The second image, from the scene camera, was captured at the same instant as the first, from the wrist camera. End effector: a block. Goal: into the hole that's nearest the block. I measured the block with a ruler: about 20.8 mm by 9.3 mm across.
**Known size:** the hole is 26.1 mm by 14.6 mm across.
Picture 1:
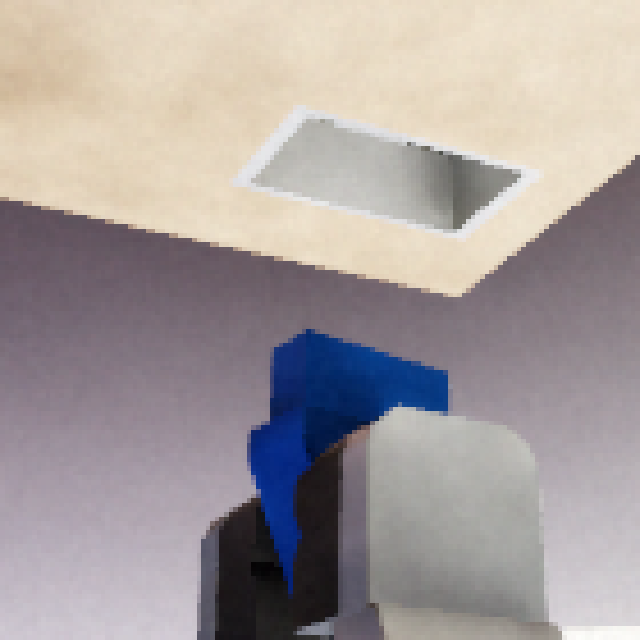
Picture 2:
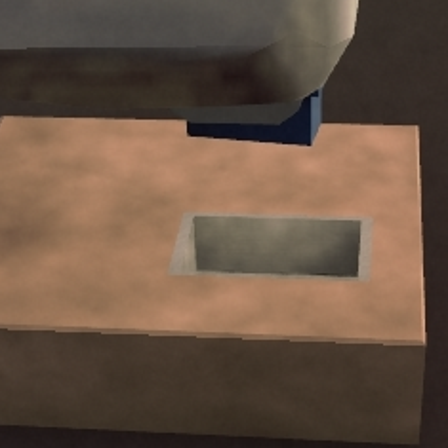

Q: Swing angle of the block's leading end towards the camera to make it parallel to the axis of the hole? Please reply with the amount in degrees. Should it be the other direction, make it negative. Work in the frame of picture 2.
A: 0
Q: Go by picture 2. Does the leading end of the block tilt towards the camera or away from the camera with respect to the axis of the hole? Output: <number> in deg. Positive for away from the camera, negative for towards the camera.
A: 0
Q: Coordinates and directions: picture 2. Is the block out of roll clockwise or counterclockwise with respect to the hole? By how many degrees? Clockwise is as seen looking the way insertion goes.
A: Clockwise, 9 deg
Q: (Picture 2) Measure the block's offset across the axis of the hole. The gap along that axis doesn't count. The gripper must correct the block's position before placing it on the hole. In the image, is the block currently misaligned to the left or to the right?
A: To the left
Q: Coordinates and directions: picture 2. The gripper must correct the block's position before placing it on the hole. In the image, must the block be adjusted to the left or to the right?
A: To the right
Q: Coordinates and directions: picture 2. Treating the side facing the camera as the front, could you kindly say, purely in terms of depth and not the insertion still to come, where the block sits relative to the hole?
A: In front of it
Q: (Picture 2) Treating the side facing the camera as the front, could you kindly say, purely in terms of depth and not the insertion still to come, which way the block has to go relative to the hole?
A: Toward the back
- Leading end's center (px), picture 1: [361, 361]
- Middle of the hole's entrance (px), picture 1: [386, 178]
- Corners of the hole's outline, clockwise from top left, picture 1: [304, 113], [526, 173], [456, 233], [248, 183]
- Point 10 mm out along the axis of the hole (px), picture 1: [388, 261]
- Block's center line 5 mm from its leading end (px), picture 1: [361, 406]
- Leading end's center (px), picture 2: [254, 129]
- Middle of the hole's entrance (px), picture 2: [272, 245]
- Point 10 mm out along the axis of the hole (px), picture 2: [272, 189]
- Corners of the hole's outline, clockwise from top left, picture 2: [190, 215], [361, 220], [359, 277], [180, 270]
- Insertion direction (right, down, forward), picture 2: [0.04, 0.82, 0.57]
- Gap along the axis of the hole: 21.1 mm
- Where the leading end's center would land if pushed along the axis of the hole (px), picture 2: [255, 251]
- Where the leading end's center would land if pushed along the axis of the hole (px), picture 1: [359, 181]
